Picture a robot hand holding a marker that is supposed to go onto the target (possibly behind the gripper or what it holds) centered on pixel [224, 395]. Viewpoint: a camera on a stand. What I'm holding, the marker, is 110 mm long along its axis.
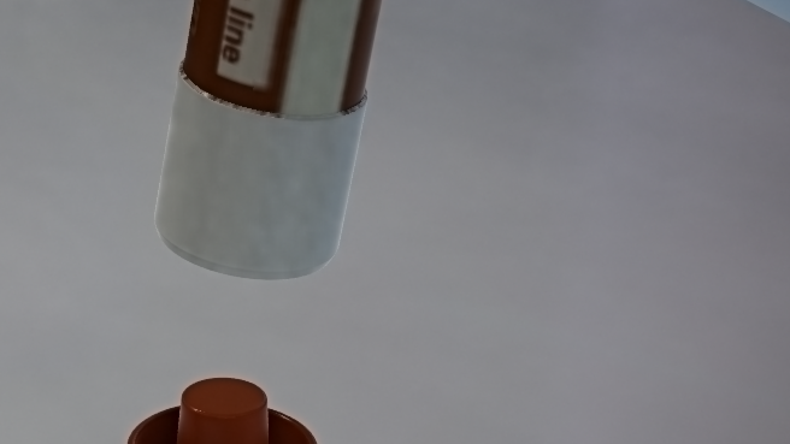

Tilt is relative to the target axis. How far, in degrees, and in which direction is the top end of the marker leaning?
7° to the right

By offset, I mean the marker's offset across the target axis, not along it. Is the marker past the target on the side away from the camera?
No

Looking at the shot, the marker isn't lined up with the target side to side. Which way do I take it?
Left

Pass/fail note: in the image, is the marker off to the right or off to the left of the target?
Off to the right
